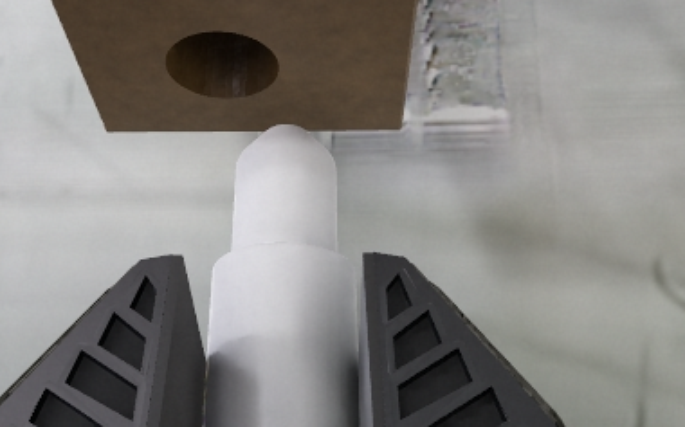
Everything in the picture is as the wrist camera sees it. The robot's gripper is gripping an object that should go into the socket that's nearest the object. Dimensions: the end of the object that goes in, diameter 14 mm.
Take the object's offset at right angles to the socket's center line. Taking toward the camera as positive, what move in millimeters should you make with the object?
4.4 mm

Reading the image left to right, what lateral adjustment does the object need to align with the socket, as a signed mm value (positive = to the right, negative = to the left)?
-9.7 mm

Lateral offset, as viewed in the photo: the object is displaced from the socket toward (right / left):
Right

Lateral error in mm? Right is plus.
9.7 mm
